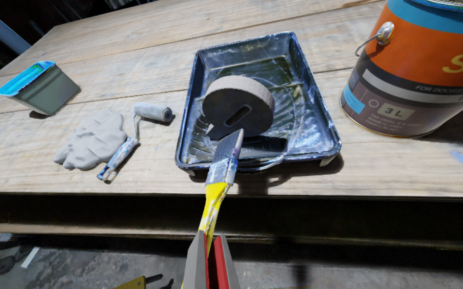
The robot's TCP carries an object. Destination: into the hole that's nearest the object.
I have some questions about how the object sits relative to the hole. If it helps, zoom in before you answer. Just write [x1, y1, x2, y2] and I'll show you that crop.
[140, 70, 320, 250]
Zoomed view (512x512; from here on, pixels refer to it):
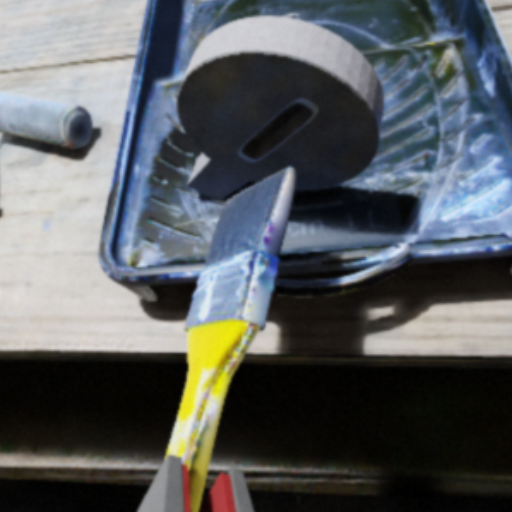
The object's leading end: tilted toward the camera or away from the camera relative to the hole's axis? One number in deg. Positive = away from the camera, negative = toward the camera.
1.4
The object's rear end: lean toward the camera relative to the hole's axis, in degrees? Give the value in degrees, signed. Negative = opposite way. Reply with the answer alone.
1.4
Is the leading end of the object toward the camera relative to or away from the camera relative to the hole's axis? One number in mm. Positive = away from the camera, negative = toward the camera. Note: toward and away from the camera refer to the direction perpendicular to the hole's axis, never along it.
9
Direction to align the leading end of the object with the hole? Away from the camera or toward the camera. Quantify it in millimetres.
toward, 9 mm
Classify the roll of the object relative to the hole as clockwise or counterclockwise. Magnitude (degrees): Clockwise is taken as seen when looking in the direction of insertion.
clockwise, 6.9 deg
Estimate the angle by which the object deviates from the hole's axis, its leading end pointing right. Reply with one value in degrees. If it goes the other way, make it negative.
-1.1
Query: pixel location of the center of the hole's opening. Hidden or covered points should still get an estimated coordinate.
[274, 134]
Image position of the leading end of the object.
[258, 186]
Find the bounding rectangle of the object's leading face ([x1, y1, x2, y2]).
[228, 166, 294, 202]
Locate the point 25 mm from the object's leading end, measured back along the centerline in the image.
[246, 233]
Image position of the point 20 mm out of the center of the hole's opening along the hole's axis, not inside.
[264, 168]
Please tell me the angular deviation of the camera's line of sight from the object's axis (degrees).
57.6 deg
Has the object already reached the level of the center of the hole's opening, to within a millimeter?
no
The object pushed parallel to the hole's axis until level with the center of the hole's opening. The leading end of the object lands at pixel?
[270, 144]
